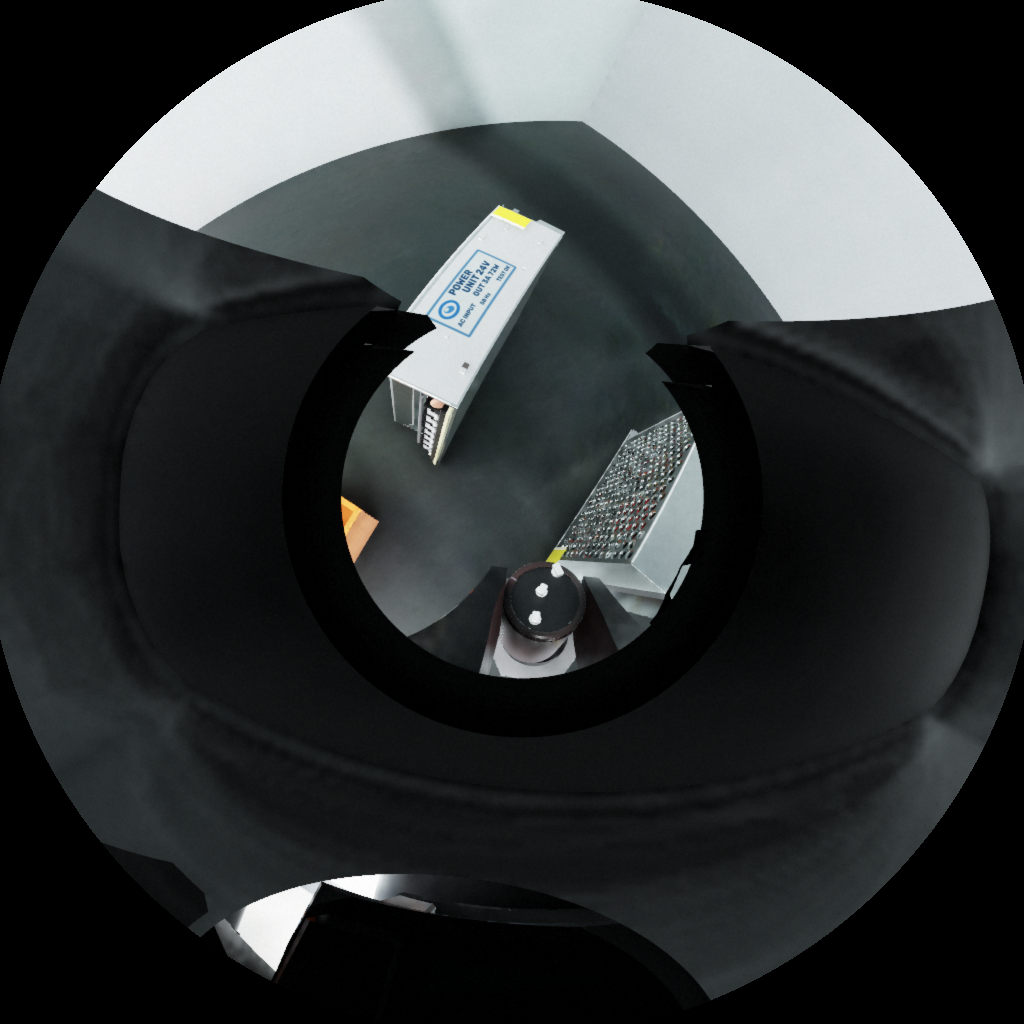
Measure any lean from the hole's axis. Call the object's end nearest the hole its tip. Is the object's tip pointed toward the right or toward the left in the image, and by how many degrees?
Toward the left, 15°
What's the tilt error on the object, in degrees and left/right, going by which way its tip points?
15° left
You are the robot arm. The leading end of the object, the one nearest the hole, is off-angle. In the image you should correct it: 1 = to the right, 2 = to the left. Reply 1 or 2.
1
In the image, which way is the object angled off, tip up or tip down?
Tip down
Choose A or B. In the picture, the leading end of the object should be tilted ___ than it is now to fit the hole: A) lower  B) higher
B
